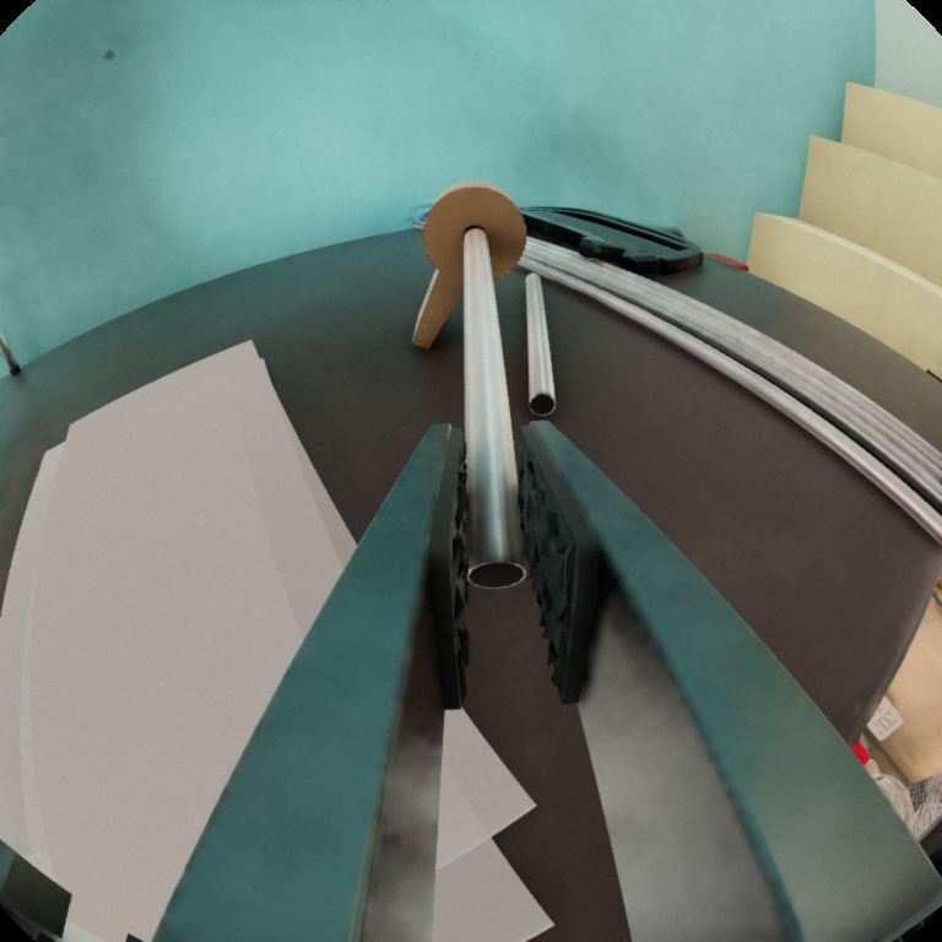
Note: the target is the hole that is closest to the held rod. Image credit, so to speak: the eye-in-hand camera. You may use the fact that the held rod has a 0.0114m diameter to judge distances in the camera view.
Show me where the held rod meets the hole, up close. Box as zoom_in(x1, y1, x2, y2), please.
zoom_in(410, 170, 540, 300)
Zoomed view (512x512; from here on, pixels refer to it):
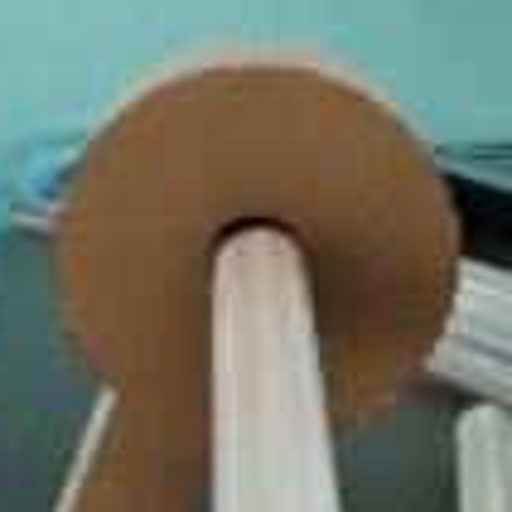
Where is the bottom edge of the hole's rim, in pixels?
(255, 306)
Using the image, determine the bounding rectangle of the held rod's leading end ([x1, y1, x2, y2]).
[212, 227, 305, 310]
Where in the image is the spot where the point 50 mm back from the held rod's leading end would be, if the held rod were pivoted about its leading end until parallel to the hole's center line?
(267, 373)
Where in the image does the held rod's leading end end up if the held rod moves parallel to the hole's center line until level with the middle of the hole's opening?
(258, 262)
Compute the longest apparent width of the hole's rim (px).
98 px
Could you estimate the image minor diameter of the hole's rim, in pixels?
90 px
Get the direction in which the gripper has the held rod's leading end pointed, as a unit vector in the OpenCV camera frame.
[-0.02, -0.76, 0.65]
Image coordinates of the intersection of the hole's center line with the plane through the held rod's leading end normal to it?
(256, 268)
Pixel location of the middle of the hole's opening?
(255, 261)
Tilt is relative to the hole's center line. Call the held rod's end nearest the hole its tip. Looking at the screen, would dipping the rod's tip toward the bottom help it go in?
Yes
